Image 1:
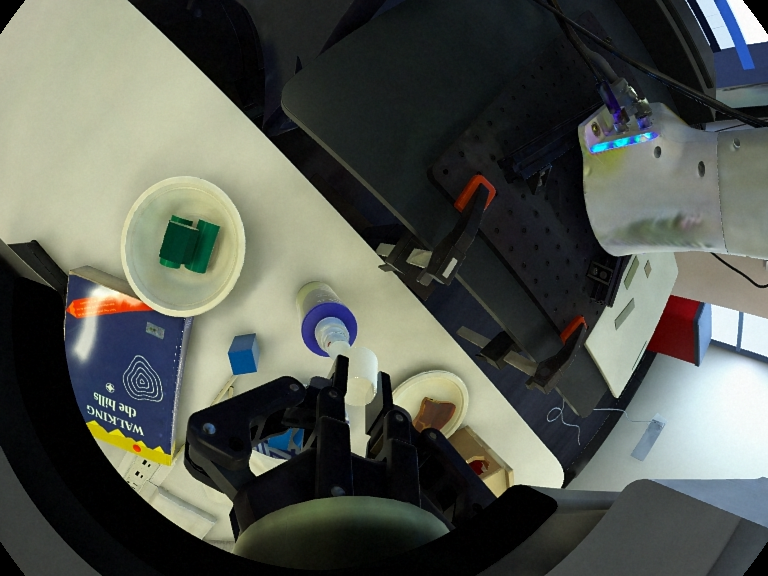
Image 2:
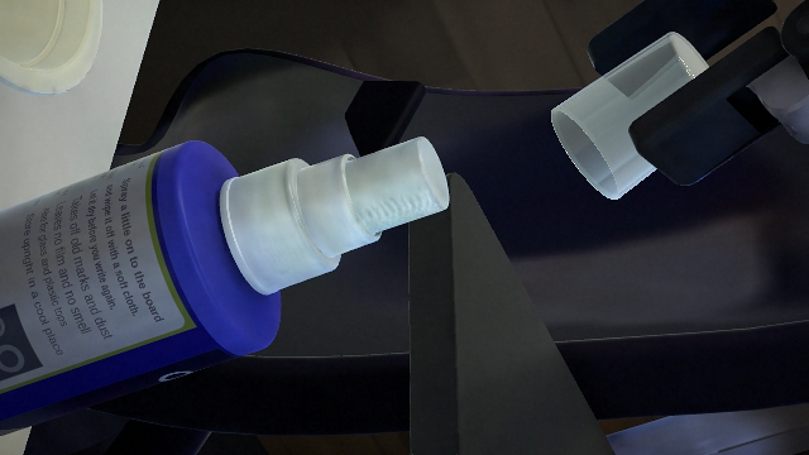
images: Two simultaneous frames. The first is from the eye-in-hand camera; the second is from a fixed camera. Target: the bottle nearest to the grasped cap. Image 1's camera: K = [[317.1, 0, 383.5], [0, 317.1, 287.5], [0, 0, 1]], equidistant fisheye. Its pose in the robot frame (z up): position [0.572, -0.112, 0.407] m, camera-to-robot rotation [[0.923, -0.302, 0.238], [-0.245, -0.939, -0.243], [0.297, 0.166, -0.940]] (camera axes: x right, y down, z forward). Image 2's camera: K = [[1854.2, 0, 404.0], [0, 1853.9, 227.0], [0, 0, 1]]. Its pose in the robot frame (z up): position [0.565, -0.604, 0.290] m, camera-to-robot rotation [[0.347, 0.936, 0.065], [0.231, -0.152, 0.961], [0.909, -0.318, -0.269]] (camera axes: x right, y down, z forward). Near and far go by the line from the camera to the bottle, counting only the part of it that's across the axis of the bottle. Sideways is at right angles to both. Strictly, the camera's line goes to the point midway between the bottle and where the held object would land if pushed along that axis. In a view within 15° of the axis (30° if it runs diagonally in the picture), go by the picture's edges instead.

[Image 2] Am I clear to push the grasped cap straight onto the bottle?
Not yet. Tilt the grasped cap's tail end 15.7 degrees toward the bottom of the picture and 5.7 degrees away from the viewer, pivoting on its leading end. Shift the grasped cap 7 mm toward the top of the picture and 2 mm toward the viewer. Then guide it straight on.
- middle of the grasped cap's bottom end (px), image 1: [358, 362]
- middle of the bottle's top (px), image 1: [339, 351]
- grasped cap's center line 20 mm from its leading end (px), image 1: [357, 380]
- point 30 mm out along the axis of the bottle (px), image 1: [347, 367]
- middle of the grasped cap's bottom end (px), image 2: [584, 154]
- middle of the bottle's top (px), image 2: [435, 172]
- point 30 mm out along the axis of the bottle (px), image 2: [560, 127]
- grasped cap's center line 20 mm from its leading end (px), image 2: [658, 102]
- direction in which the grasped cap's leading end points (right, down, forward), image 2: [-0.76, 0.55, 0.35]
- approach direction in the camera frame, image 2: [-0.91, 0.32, 0.27]
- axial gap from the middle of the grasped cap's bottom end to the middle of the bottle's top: 33 mm
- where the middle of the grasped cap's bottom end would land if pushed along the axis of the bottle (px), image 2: [448, 202]
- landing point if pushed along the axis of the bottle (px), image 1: [348, 345]
